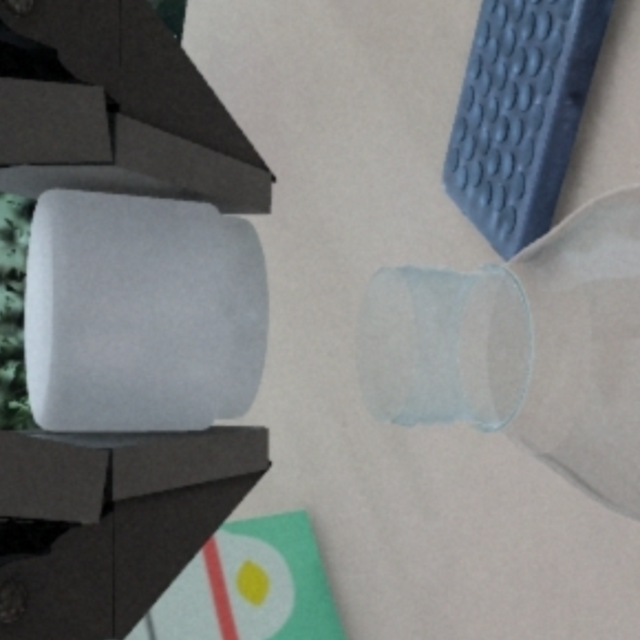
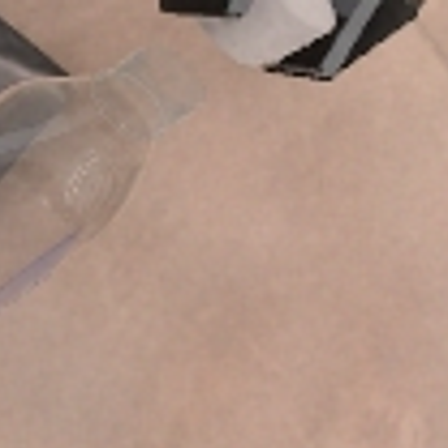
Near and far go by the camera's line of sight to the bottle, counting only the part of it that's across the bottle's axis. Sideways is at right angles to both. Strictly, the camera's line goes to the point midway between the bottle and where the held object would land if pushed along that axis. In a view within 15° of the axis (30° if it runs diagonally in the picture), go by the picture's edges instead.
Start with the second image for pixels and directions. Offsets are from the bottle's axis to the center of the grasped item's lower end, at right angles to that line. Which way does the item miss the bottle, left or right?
left
